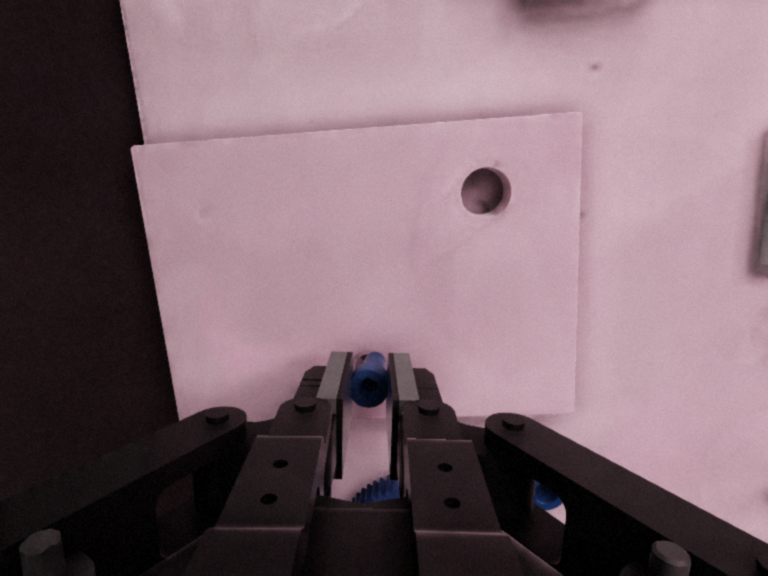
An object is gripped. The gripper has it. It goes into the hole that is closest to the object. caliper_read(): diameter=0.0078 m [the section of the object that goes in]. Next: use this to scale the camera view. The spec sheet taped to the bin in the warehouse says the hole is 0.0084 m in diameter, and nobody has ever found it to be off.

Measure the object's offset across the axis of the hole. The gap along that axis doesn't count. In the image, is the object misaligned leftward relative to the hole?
No

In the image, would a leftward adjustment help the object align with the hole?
Yes

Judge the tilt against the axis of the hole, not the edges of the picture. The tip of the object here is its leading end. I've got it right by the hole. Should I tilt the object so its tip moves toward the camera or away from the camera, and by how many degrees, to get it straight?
Tip toward the camera, 4°

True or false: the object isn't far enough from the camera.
True

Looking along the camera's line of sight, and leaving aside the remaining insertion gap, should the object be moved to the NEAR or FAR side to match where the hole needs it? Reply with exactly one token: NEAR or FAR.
FAR

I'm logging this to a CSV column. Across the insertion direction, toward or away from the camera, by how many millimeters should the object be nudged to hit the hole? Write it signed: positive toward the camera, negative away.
-2.8
